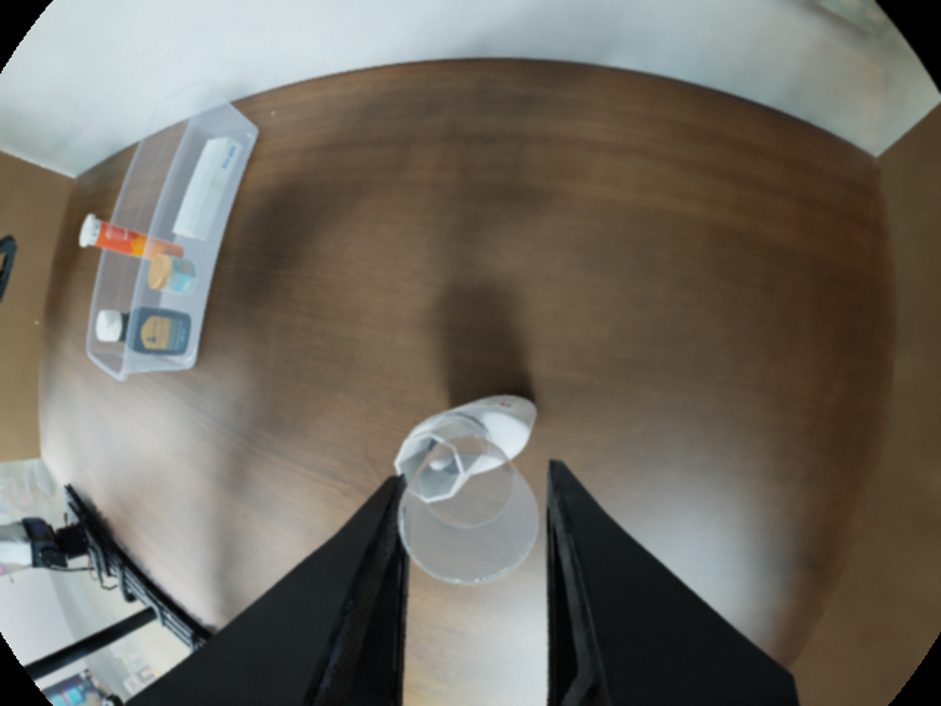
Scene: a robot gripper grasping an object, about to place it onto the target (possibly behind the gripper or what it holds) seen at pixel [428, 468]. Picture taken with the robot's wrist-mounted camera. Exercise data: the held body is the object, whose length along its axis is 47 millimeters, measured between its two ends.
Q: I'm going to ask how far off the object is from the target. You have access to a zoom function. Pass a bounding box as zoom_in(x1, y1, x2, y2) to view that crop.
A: zoom_in(360, 340, 640, 620)
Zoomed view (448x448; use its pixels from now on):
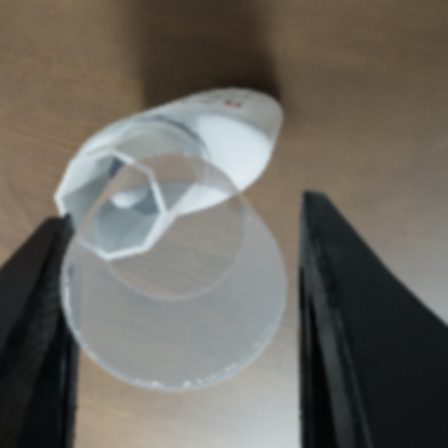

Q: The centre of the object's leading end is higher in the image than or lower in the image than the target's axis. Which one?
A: lower

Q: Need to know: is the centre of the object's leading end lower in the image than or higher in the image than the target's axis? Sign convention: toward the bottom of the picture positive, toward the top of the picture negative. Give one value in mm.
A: +2.3

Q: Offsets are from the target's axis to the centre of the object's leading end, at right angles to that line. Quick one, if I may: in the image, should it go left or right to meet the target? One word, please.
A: left

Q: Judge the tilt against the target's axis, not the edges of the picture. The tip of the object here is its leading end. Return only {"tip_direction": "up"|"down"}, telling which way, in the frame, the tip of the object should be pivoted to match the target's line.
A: {"tip_direction": "up"}

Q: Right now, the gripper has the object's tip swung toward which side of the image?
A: Left

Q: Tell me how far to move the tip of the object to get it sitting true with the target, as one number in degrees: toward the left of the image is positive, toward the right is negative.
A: -14°
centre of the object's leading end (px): (171, 228)
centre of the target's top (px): (109, 205)
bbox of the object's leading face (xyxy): [94, 152, 248, 300]
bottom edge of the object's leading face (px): (171, 300)
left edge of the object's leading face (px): (93, 225)
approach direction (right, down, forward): [0.22, 0.04, 0.97]
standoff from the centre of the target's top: 6.1 mm
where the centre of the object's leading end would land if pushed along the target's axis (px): (178, 220)
